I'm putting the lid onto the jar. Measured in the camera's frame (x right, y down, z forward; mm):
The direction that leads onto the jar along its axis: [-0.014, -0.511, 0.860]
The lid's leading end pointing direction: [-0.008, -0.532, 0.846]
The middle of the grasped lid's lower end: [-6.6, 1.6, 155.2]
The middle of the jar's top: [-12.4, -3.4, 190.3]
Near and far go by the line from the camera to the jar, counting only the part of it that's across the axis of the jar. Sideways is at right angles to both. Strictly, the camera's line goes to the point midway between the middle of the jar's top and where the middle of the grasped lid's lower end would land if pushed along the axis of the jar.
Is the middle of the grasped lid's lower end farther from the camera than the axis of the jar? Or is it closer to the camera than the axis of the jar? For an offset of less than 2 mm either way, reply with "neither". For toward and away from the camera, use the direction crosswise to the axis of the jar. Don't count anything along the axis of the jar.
Closer
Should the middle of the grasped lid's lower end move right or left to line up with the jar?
Left
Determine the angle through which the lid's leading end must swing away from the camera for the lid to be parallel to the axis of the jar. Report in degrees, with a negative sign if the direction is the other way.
1.5
